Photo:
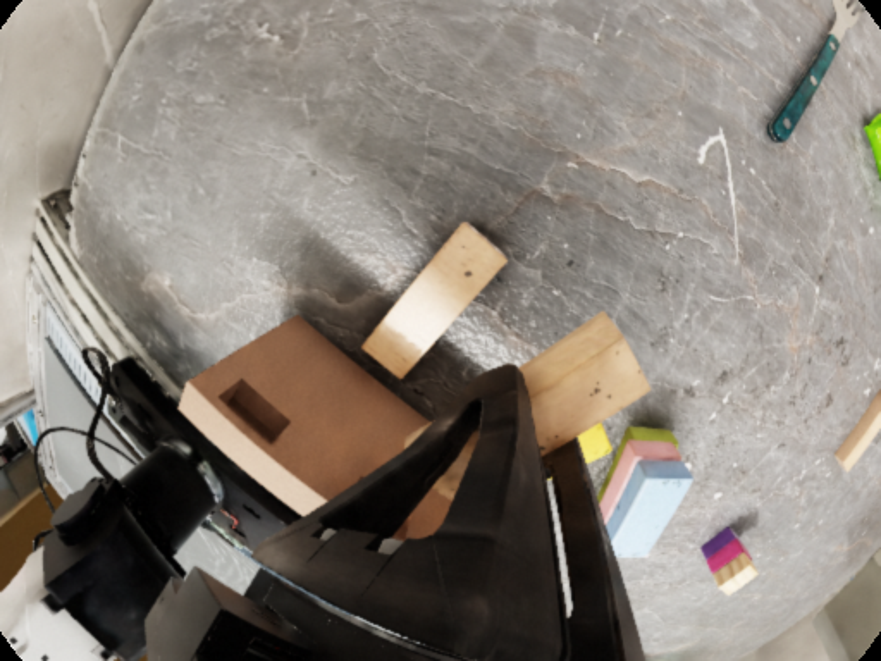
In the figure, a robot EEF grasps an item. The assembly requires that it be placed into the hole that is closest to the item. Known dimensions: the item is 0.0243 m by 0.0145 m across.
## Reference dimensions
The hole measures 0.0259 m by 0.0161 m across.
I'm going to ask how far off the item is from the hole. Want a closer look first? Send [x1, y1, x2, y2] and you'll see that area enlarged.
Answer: [330, 230, 760, 660]
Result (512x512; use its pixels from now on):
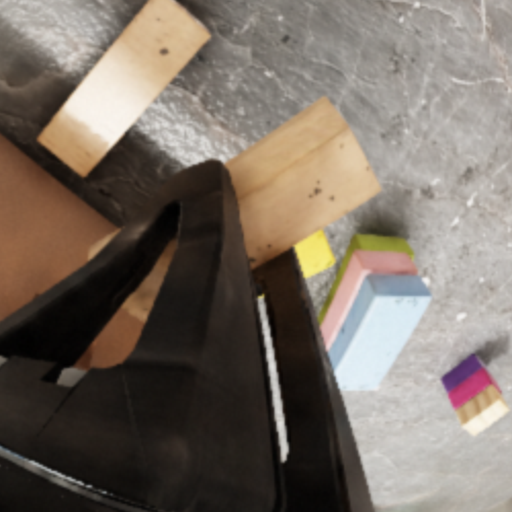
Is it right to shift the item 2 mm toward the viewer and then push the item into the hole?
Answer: No. Tilt the item's back end 12° toward the top of the picture and 3° toward the viewer, pivoting on its leading end. Roll it 16° clockwise, as seen from its back end. Then make that move, and guide it straight in.
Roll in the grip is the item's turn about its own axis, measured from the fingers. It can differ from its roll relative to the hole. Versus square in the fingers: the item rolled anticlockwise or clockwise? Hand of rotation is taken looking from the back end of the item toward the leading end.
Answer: Anticlockwise
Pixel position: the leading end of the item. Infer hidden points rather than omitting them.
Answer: [116, 286]
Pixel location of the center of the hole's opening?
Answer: [61, 331]
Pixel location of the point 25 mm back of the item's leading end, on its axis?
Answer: [188, 247]
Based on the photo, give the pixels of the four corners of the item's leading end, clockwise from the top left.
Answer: [88, 246], [142, 284], [144, 323], [85, 287]
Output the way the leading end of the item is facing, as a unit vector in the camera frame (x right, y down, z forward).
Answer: [-0.77, 0.56, 0.32]
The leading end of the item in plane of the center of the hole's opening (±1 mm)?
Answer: No
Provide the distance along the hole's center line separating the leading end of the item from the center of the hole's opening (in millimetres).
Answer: 27
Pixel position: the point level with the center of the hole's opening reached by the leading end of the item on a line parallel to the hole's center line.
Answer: [64, 329]
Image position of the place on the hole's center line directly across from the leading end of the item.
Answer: [113, 287]
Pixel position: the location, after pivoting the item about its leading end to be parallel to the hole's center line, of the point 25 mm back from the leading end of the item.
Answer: [175, 234]
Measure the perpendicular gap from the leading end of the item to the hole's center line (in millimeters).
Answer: 2
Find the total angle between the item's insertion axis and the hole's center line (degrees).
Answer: 12
